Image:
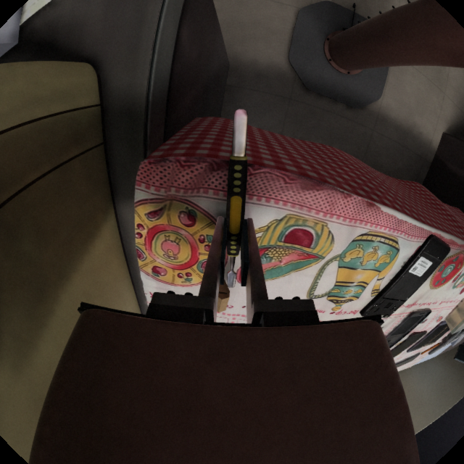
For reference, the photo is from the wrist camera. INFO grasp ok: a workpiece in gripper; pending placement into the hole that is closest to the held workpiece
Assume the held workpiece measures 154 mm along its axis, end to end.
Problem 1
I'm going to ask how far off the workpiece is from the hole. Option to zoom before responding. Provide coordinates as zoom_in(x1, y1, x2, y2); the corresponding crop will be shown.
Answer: zoom_in(180, 240, 280, 340)
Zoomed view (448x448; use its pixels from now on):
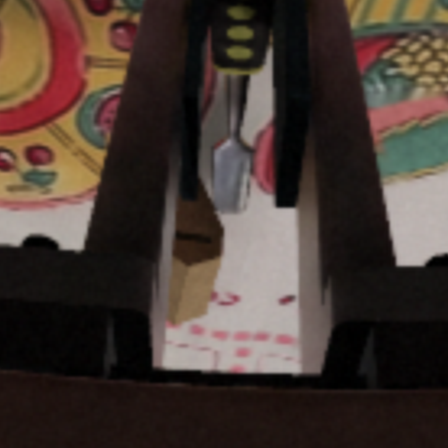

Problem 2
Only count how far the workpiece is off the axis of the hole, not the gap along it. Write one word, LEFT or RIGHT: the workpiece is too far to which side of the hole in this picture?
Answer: RIGHT

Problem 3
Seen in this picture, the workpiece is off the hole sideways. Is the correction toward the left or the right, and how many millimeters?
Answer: Toward the left, 6.4 mm

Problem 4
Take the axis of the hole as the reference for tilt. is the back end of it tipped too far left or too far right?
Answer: left

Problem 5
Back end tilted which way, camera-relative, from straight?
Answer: Toward the camera.

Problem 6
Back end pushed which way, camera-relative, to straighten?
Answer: Away from the camera.

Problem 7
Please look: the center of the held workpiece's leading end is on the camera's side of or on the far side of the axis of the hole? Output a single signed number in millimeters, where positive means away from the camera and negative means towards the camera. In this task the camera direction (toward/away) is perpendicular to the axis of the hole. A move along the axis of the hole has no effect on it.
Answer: 8.3

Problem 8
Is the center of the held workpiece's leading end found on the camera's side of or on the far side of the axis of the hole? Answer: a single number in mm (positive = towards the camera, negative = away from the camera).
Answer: -8.3
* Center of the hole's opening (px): (191, 237)
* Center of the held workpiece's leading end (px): (229, 213)
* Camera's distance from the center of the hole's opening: 20.0 cm
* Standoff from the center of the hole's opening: 0.9 mm
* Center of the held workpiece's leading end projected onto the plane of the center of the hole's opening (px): (228, 215)
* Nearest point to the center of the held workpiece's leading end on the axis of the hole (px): (192, 234)
